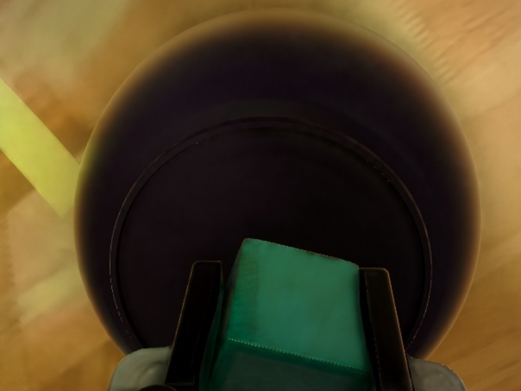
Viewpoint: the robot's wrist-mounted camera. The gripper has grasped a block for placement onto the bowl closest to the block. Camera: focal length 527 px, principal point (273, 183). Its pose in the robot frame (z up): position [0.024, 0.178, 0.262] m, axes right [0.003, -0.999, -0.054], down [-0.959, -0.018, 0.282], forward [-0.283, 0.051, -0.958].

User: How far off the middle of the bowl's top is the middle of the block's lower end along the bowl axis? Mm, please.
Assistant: 23.7 mm
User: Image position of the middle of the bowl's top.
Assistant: (268, 278)
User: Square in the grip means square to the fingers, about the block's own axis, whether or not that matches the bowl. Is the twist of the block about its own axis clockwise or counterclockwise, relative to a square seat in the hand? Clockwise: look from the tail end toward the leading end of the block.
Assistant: Clockwise
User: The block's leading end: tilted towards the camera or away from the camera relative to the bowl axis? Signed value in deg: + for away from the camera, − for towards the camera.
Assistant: -19
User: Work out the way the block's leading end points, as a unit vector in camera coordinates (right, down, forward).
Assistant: [0.06, -0.57, 0.82]
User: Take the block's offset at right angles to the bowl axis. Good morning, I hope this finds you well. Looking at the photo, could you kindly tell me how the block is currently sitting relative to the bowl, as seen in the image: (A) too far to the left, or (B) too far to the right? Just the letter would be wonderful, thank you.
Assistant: B
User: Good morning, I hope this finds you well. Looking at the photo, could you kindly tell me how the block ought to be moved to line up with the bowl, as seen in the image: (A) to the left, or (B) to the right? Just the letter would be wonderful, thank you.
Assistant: A
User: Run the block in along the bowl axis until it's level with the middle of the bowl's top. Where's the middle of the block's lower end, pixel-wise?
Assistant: (291, 246)
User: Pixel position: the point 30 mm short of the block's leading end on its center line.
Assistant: (285, 375)
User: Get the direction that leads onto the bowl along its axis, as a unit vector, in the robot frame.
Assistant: [0.00, 0.00, -1.00]
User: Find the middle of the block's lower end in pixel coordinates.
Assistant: (289, 280)
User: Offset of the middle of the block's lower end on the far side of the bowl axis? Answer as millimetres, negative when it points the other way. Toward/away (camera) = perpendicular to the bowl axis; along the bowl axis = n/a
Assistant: -11.9
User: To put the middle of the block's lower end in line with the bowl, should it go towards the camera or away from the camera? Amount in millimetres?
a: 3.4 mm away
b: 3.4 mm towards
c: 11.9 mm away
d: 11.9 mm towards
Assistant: c
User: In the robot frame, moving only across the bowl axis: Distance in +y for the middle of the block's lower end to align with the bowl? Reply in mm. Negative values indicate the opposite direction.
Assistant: 7.4
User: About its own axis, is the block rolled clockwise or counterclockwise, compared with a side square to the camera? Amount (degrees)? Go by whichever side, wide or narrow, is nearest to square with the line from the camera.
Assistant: Clockwise, 16°
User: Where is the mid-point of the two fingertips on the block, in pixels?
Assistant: (289, 285)
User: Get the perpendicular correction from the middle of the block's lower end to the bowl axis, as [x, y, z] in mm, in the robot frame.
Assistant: [-11.4, 7.4, 0.0]
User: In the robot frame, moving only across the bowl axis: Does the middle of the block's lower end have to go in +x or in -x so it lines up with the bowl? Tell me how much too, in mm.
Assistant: -x, 11.4 mm
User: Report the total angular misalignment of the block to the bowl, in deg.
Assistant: 19°
